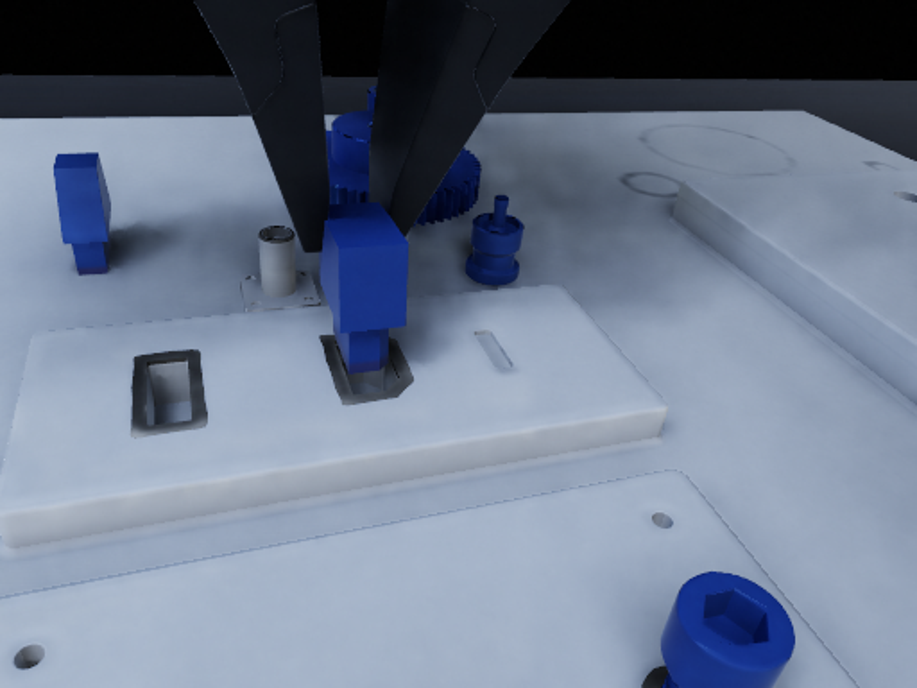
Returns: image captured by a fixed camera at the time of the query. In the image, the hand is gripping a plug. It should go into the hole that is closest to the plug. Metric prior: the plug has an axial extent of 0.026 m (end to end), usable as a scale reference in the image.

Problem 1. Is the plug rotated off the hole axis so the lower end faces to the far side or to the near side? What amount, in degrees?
Near side, 4°
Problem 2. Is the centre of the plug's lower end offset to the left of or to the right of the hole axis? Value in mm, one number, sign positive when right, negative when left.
-1
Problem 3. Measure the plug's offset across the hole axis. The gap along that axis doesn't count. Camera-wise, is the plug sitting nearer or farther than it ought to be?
farther
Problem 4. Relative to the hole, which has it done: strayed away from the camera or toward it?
away
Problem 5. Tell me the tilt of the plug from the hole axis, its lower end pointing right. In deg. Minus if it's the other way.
1
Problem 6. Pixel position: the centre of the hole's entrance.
(367, 363)
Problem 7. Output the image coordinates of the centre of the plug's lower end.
(360, 349)
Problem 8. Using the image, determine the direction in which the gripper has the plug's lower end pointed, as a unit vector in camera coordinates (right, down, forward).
[-0.06, 0.86, 0.50]
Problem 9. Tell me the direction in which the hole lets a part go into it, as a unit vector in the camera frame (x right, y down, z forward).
[-0.09, 0.83, 0.55]
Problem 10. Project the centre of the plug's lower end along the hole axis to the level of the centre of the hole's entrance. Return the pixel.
(360, 359)
